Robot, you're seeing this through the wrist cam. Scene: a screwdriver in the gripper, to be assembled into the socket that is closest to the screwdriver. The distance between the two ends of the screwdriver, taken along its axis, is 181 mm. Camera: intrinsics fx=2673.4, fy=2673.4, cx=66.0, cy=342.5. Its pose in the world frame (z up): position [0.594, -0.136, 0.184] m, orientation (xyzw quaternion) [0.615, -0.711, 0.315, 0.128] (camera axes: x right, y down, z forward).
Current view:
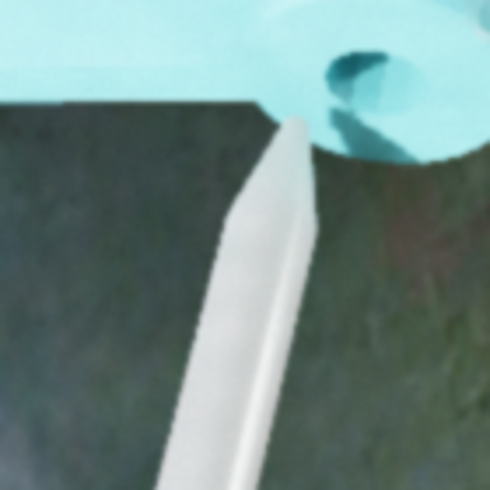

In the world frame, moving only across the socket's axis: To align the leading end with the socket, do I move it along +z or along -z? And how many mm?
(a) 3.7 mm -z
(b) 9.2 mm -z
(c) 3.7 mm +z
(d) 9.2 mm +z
c
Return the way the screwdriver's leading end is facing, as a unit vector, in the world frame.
[0.83, -0.55, -0.03]
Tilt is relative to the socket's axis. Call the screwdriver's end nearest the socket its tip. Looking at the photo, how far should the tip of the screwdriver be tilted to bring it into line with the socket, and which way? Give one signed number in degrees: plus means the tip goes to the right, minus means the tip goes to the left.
-2°
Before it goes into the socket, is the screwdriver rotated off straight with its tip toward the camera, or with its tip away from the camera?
It's rotated with its tip away from the camera.
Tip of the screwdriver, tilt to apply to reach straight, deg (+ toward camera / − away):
3°
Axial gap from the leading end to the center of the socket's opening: 3.2 mm
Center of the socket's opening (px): (377, 83)
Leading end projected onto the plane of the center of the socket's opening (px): (305, 83)
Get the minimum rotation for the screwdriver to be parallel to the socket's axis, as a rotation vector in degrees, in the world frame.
[-1, -2, 3]
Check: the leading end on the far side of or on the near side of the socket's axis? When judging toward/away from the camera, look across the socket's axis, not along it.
Far side
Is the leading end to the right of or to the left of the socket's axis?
Left
